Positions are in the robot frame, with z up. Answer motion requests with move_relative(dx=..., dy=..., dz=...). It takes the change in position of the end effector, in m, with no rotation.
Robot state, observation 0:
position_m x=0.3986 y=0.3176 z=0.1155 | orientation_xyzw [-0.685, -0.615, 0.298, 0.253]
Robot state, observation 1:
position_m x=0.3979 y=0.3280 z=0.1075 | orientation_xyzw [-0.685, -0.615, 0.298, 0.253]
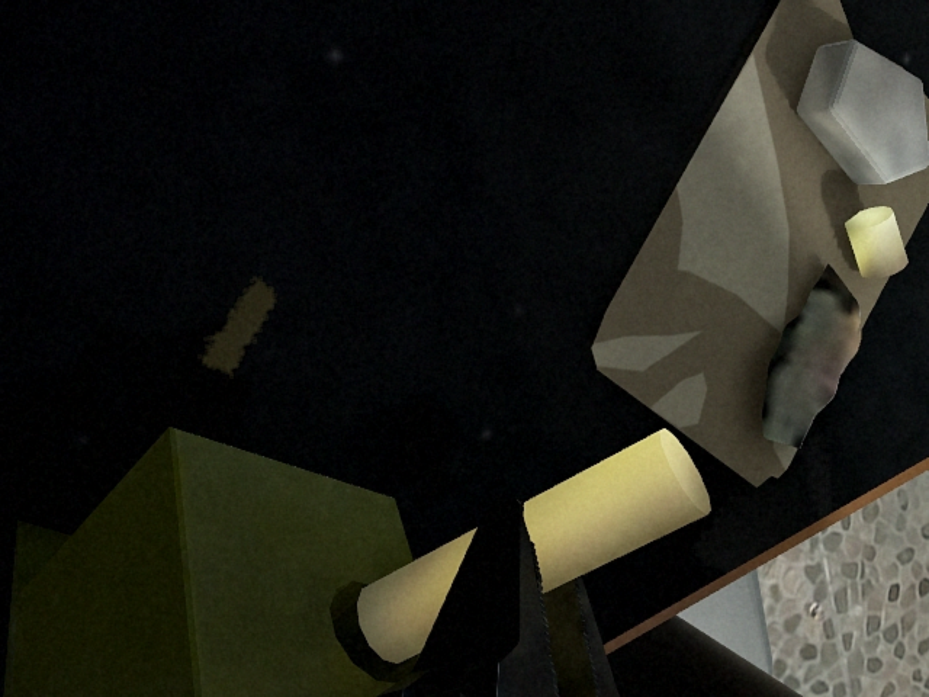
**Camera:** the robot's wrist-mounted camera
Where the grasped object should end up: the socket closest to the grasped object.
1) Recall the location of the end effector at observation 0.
x=0.3986 y=0.3176 z=0.1155
